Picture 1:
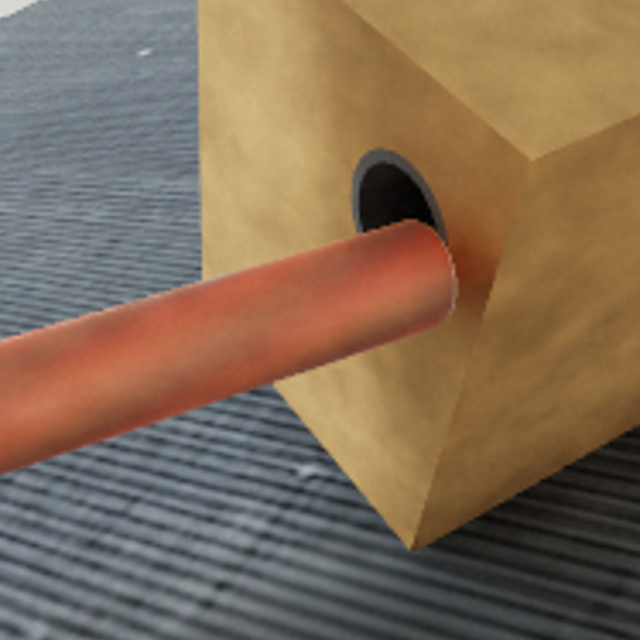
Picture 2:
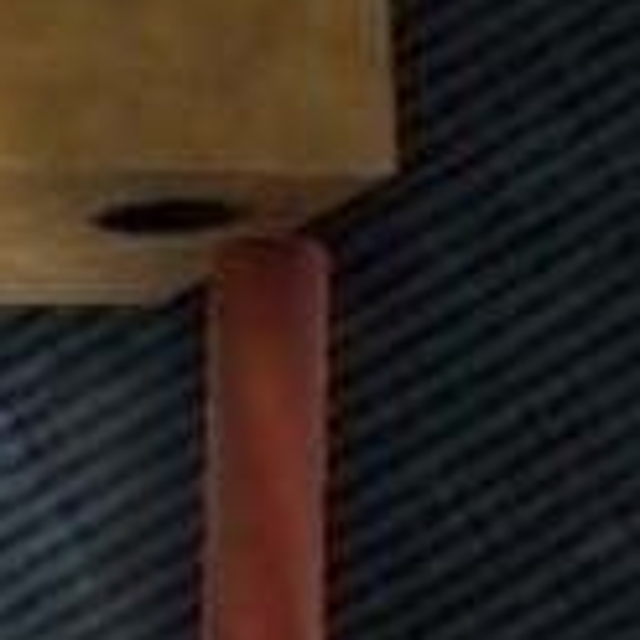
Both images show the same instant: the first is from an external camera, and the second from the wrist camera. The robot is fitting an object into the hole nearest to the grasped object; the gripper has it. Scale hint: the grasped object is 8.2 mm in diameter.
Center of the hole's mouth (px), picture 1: (397, 227)
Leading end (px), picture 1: (425, 273)
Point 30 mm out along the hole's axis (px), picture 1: (62, 373)
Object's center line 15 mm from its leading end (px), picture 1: (249, 329)
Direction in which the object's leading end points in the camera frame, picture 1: [0.89, -0.34, 0.32]
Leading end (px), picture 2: (268, 250)
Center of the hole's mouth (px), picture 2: (171, 217)
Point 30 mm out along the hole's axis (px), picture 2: (191, 628)
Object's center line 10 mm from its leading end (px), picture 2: (266, 385)
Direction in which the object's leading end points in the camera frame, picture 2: [0.03, -0.99, 0.10]
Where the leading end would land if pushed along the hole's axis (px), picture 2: (267, 213)
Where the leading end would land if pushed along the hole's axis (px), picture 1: (453, 260)

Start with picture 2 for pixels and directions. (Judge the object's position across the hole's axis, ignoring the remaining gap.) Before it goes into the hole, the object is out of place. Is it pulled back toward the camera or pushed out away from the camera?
Pushed out

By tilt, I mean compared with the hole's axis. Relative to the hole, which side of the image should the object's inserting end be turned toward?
Left

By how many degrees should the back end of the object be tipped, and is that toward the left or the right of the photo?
4°, toward the right.

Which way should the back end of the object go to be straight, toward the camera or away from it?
Away from the camera, by 5°.

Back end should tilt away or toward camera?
away

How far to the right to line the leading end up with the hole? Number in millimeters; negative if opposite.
-6.9

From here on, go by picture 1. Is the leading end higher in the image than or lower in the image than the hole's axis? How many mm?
Lower, 4.1 mm
